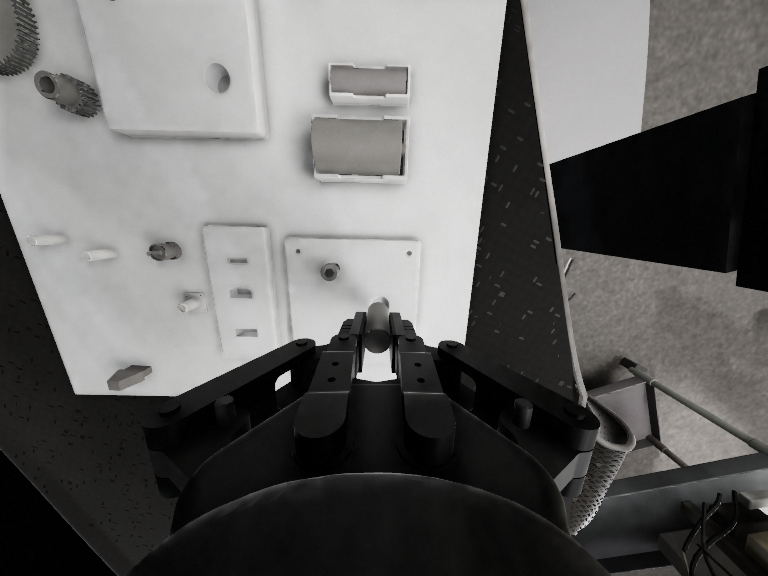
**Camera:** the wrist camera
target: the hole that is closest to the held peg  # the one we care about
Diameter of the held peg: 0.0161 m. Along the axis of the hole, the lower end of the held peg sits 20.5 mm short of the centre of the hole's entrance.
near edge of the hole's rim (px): (379, 296)
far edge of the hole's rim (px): (378, 315)
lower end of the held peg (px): (378, 311)
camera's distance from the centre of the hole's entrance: 20.9 cm
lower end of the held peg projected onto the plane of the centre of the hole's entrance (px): (378, 303)
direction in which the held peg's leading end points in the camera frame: [-0.01, -0.26, 0.97]
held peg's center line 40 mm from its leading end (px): (377, 334)
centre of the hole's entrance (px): (379, 305)
